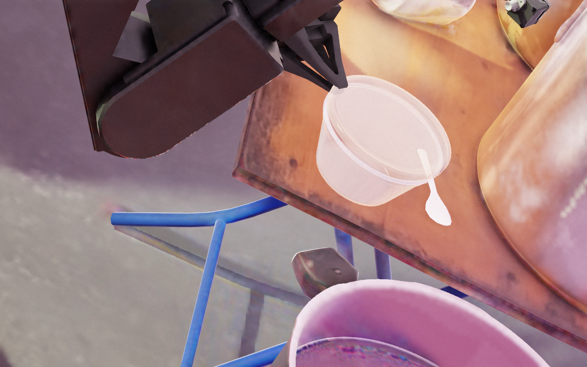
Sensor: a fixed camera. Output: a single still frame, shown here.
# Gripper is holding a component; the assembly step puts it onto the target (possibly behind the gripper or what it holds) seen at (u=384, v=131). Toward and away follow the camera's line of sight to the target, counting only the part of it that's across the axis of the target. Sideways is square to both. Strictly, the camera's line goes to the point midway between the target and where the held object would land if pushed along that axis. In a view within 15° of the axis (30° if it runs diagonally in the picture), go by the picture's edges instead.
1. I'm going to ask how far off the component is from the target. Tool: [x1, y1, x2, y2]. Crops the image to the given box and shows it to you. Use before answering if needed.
[280, 20, 530, 270]
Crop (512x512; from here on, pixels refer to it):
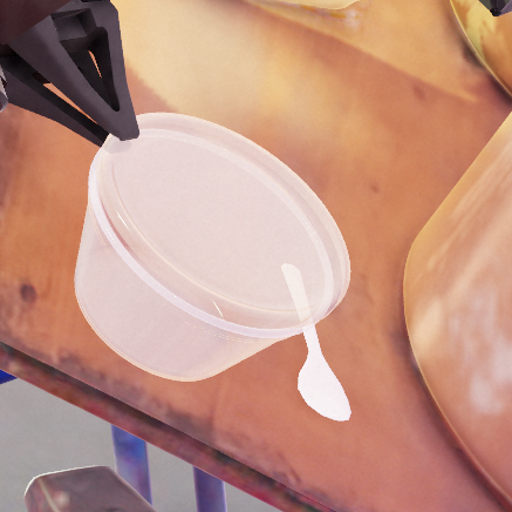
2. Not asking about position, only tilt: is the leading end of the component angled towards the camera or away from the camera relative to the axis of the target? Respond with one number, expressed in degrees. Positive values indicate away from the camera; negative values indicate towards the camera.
0
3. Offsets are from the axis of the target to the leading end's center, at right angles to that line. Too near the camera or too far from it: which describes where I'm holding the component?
Too far from it.
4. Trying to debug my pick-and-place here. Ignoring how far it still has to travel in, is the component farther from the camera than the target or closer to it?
Farther
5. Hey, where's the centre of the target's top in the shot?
(214, 229)
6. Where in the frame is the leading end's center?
(220, 224)
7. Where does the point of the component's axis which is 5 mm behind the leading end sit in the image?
(225, 217)
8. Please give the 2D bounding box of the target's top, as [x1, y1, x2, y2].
[91, 127, 333, 333]
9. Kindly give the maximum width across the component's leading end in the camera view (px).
282 px
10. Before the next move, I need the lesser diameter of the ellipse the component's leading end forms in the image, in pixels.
154 px
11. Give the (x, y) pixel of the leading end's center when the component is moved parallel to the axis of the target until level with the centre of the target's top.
(217, 228)
